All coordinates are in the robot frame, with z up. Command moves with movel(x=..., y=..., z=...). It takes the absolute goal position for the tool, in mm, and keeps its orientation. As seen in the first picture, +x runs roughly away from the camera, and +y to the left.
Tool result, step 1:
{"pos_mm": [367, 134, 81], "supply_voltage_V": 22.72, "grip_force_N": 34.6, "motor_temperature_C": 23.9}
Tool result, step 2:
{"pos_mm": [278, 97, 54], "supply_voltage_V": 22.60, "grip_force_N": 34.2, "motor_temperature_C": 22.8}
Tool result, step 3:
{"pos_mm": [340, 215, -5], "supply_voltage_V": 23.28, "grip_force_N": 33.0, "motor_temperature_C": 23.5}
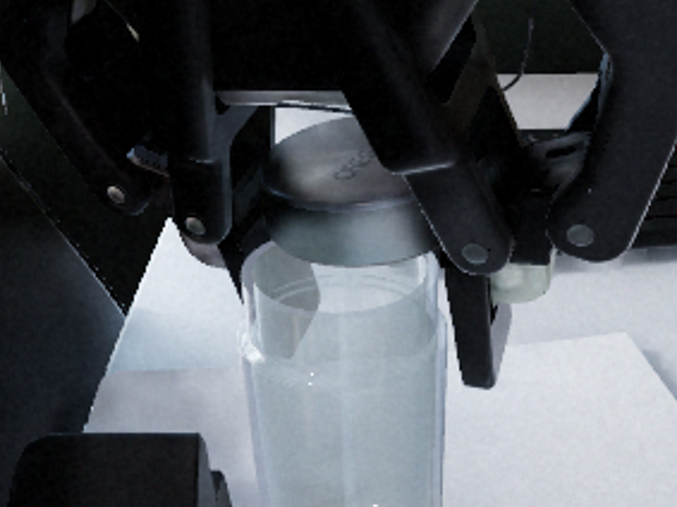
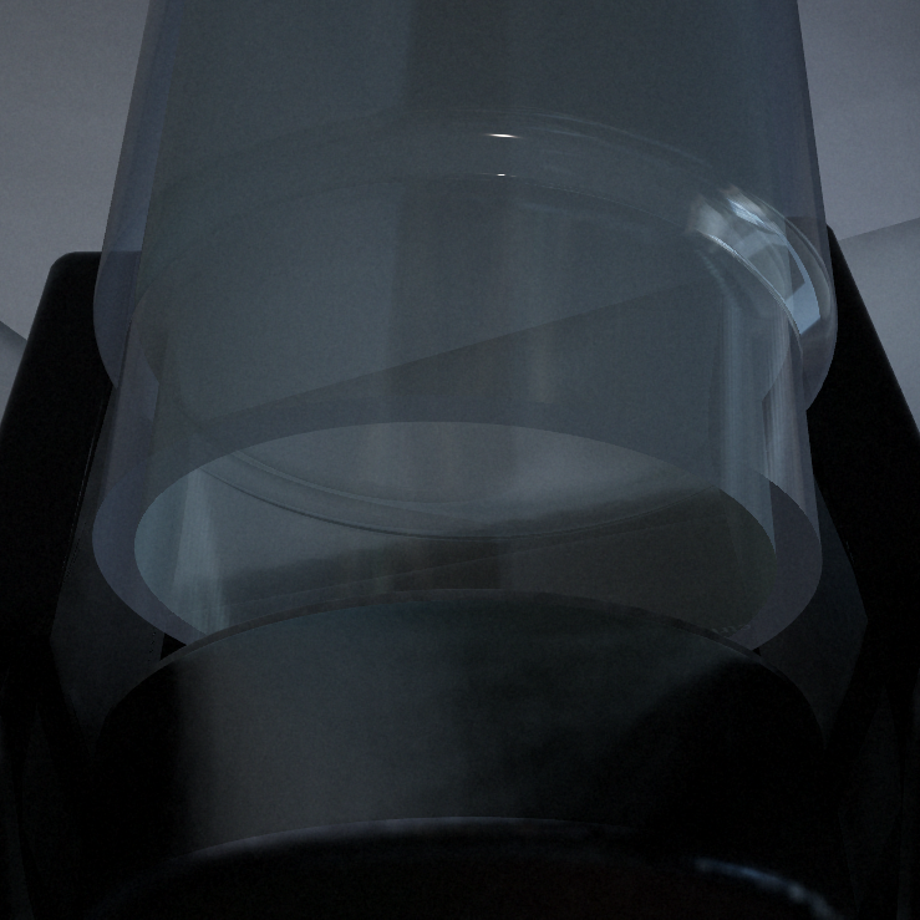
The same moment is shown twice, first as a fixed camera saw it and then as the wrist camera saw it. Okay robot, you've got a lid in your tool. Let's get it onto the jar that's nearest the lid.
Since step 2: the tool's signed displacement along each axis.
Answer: [62, 118, -59]

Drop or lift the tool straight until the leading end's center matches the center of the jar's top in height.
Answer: movel(x=340, y=215, z=-10)
